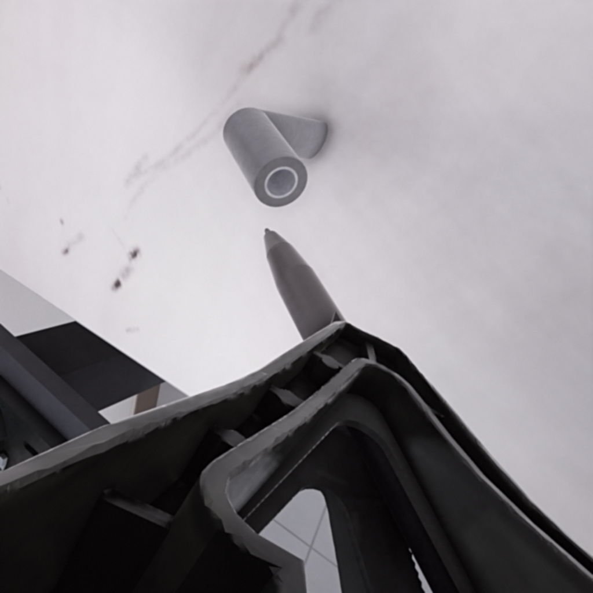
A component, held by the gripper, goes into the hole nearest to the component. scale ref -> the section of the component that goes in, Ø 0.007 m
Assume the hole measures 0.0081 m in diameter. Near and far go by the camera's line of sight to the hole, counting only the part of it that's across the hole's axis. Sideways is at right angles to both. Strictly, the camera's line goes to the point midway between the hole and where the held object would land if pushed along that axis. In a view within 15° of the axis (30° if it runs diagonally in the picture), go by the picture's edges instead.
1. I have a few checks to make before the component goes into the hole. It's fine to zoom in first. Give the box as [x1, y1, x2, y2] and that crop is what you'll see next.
[160, 150, 330, 320]
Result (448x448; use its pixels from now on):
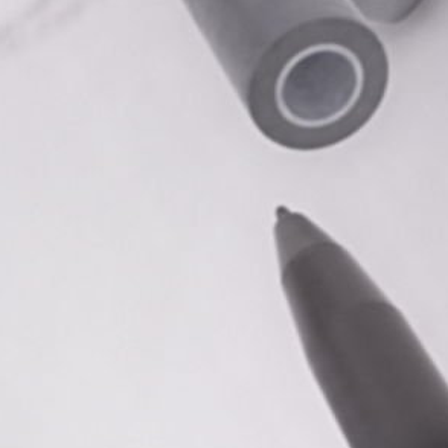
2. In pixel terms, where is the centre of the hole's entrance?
(319, 86)
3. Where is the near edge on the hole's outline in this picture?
(303, 57)
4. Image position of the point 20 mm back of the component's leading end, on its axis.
(351, 332)
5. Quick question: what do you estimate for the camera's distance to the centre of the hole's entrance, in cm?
14.2 cm
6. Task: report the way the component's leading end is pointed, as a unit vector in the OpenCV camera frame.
[-0.34, -0.61, 0.71]
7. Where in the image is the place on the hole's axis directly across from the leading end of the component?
(375, 169)
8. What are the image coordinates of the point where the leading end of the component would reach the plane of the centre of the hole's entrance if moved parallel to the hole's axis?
(230, 121)
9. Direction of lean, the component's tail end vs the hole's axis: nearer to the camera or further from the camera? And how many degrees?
Nearer, 3°
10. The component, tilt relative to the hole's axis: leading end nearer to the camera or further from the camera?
Further
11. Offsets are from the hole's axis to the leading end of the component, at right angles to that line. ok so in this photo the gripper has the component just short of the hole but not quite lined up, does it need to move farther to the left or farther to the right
farther to the right
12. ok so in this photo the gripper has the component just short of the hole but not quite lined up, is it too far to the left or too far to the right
too far to the left
